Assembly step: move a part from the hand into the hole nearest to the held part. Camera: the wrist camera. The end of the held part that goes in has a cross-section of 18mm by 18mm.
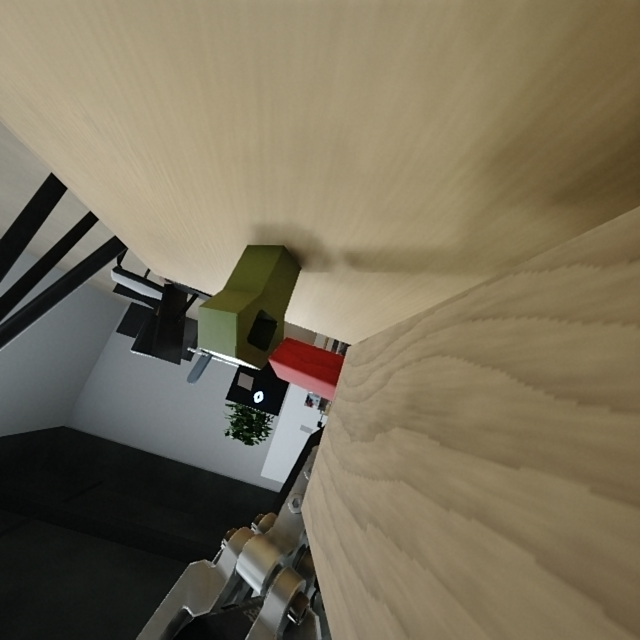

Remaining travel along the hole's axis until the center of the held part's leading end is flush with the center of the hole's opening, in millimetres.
12 mm
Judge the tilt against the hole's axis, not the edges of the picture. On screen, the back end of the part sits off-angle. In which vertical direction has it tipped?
Down
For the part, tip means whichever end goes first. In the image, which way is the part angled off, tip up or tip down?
Tip up
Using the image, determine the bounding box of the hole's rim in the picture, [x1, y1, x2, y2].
[245, 307, 278, 353]
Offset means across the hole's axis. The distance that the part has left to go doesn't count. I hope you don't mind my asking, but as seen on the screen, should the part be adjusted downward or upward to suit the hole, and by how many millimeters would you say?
Upward, 12 mm
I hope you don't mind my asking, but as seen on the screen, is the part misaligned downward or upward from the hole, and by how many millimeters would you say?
Downward, 12 mm
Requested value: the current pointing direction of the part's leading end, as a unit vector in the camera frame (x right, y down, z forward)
[-0.83, -0.23, 0.51]
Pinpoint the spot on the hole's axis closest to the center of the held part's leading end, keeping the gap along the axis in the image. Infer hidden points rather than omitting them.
(279,334)
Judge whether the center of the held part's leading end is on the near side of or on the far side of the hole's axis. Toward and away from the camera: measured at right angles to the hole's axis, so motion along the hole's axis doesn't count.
Far side
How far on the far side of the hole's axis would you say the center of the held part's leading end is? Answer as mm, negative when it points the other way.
7
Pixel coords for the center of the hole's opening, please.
(263,331)
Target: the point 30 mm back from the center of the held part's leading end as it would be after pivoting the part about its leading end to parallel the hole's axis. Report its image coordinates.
(327,368)
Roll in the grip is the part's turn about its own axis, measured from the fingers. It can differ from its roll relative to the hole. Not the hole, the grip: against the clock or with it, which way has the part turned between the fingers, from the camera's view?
with
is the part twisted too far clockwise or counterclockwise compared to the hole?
clockwise
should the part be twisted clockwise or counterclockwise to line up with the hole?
counterclockwise
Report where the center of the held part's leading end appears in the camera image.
(281,356)
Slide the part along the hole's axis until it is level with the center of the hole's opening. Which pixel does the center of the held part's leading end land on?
(265,352)
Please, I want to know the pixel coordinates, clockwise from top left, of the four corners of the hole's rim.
(260,307), (278,322), (266,353), (245,341)
